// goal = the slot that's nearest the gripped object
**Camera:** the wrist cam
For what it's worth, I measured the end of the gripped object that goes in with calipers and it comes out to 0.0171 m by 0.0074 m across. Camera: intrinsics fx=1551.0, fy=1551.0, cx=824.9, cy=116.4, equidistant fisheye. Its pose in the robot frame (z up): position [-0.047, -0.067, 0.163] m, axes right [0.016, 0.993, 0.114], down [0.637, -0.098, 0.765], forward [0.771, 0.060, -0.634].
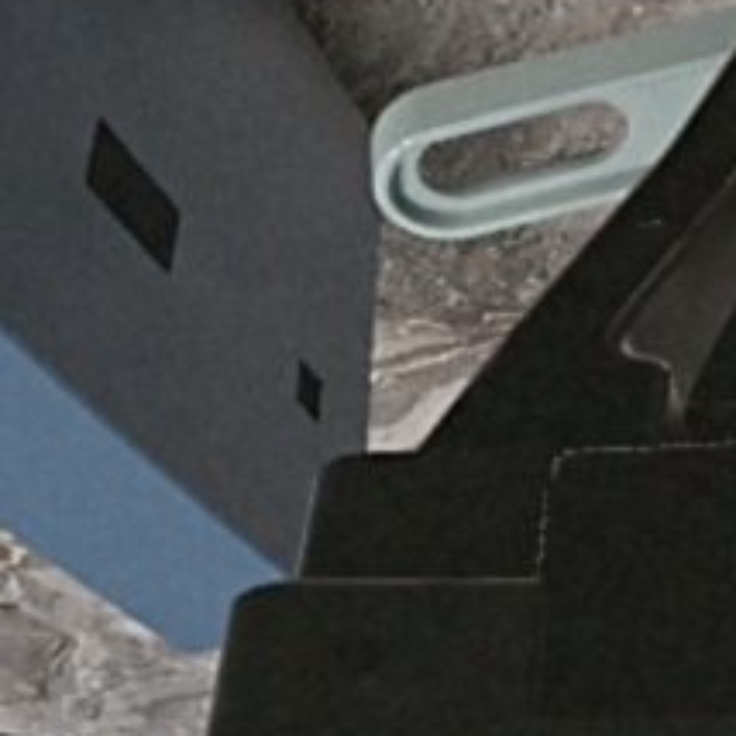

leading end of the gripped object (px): (376, 182)
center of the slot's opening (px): (134, 198)
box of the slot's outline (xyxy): [83, 114, 181, 278]
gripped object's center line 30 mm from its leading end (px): (647, 112)
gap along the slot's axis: 31.8 mm
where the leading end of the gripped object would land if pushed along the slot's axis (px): (127, 237)
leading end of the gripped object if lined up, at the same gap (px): (380, 141)
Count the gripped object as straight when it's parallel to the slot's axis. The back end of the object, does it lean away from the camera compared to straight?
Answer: Yes
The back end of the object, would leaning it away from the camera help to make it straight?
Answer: No
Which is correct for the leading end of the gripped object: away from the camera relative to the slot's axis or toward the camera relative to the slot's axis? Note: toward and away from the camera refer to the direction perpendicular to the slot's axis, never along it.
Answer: toward
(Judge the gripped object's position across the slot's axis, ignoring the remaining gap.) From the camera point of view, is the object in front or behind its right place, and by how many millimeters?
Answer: In front, 3.6 mm
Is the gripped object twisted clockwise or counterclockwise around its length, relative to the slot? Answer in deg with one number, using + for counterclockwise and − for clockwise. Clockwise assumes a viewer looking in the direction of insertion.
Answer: -4
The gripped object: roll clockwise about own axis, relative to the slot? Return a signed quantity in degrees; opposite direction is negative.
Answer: 4
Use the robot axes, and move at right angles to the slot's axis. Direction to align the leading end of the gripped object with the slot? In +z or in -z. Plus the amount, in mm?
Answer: -z, 5.5 mm
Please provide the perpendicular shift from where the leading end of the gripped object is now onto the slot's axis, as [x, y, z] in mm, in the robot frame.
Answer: [-0.1, 0.0, -5.5]
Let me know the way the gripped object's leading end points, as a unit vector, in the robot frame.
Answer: [0.10, -0.99, 0.11]
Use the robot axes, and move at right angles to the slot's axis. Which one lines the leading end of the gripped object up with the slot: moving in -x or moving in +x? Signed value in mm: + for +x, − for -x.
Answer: -0.1
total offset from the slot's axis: 5.5 mm
